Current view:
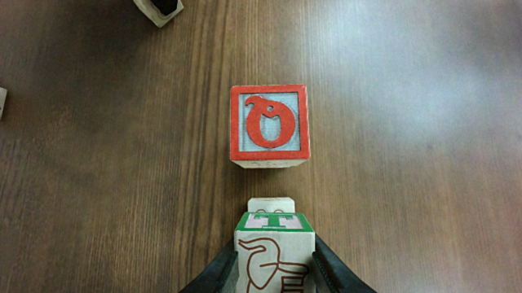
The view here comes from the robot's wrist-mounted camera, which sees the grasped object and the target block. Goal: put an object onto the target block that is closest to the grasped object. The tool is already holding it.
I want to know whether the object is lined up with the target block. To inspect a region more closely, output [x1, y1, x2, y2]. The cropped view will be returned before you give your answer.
[210, 160, 340, 290]
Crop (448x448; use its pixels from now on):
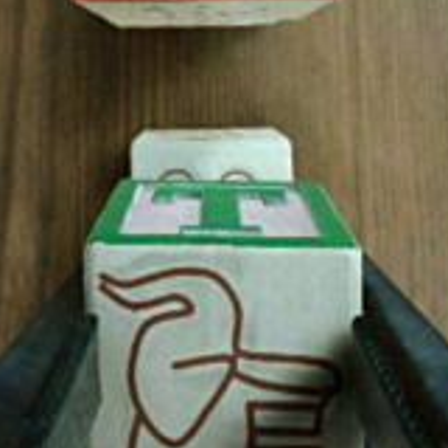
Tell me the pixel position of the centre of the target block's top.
(212, 226)
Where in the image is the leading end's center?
(218, 284)
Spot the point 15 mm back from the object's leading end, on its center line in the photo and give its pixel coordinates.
(220, 331)
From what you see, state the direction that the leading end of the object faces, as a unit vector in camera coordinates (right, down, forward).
[0.05, 0.09, 0.99]
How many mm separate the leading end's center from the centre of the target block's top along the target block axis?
Hard to tell when looking along the axis: probably 16 to 31 mm. A side view would settle it.
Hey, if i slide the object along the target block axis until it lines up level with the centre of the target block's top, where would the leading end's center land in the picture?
(214, 243)
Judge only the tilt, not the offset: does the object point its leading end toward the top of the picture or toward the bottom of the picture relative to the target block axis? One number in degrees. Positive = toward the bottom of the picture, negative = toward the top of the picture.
-4.6
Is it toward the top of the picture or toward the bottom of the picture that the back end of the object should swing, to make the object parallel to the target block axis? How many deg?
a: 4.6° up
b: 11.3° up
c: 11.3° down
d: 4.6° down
a
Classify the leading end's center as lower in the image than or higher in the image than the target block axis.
Lower
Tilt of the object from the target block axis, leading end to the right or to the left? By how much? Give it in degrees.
1.0° right
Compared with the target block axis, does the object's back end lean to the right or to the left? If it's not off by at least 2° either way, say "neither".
neither
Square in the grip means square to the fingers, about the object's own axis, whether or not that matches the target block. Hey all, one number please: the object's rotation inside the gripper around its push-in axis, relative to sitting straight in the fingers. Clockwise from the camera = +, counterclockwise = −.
1.7°
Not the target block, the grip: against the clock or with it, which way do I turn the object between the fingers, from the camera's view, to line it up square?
against
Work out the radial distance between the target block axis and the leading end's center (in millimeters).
2.9
